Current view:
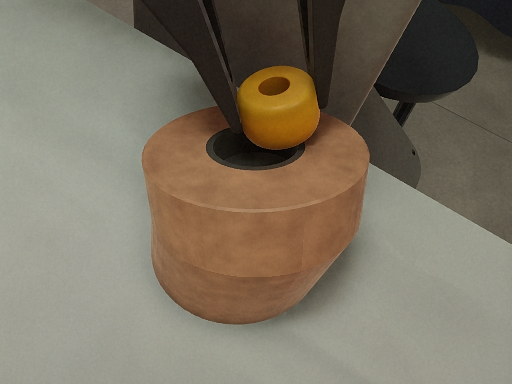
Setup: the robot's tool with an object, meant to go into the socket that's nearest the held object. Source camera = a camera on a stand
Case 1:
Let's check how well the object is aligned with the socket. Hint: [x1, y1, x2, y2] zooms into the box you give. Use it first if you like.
[170, 0, 400, 230]
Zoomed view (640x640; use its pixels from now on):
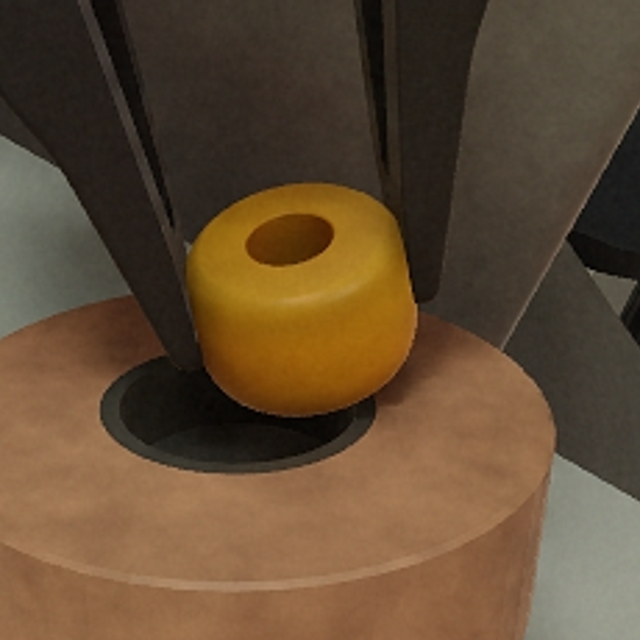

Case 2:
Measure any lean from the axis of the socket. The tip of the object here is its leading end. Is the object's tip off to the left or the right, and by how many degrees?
The right, 10.0°

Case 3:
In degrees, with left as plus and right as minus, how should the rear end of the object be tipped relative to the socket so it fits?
-10.0°

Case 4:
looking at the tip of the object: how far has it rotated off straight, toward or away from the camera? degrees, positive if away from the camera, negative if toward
+14.4°

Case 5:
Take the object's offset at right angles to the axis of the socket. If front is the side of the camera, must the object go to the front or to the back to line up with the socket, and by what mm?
To the front, 7.2 mm.

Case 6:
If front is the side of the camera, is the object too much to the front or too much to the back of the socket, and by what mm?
Too much to the back, 7.2 mm.

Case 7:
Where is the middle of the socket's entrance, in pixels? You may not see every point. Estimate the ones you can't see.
(237, 403)

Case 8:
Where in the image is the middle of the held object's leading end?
(311, 355)

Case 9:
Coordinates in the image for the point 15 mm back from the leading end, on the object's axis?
(293, 261)

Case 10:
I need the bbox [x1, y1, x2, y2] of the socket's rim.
[118, 352, 356, 463]

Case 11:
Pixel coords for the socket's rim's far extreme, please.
(240, 352)

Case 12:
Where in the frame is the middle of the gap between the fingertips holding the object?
(304, 319)

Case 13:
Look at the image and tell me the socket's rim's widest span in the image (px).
237 px

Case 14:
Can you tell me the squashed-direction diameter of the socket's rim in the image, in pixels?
111 px

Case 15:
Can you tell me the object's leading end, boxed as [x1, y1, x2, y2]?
[215, 293, 410, 424]

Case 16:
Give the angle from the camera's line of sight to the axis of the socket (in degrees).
62.3°

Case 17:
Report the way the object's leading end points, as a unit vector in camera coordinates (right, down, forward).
[0.19, 0.66, 0.73]

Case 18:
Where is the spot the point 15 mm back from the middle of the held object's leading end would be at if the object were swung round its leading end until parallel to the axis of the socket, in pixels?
(314, 245)

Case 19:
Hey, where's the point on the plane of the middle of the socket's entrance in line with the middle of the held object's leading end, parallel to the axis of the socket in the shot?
(311, 378)
